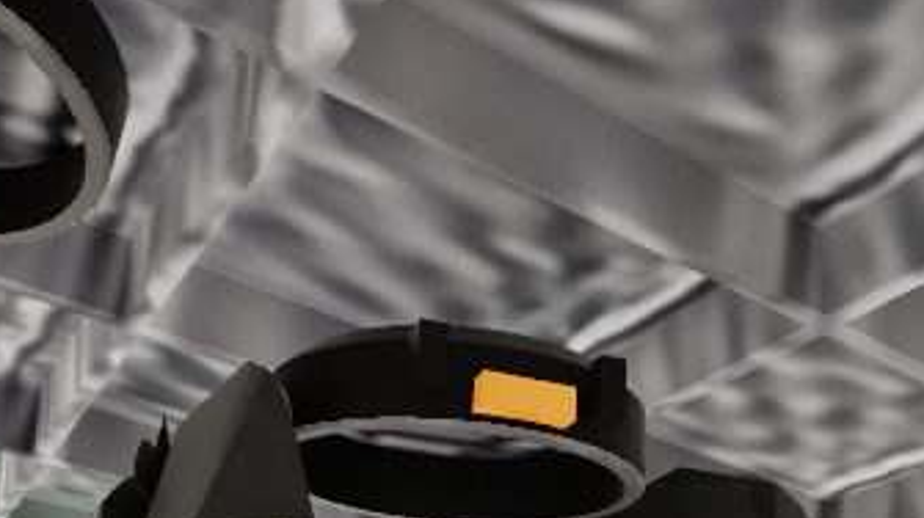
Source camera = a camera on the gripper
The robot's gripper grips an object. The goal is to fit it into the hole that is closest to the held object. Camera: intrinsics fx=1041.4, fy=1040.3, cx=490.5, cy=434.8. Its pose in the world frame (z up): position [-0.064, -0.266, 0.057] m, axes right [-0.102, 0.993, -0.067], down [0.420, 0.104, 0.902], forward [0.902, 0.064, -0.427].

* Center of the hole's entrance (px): x=463, y=325
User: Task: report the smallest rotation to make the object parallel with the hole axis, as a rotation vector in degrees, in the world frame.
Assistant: [1, -8, 0]
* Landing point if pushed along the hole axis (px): x=463, y=326
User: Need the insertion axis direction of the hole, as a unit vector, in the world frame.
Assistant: [0.00, 0.00, -1.00]
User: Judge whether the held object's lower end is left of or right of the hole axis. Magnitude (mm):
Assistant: 0.0 mm
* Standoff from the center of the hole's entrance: 9.5 mm
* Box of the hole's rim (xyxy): [145, 86, 808, 461]
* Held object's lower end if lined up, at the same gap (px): x=457, y=390
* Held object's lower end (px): x=457, y=391
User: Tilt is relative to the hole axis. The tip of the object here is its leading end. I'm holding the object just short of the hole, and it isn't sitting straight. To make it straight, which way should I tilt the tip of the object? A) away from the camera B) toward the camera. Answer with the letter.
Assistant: A
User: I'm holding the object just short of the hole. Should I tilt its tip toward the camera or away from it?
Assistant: Away from the camera.
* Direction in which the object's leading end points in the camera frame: [0.06, -0.95, 0.30]
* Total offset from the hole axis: 0.3 mm
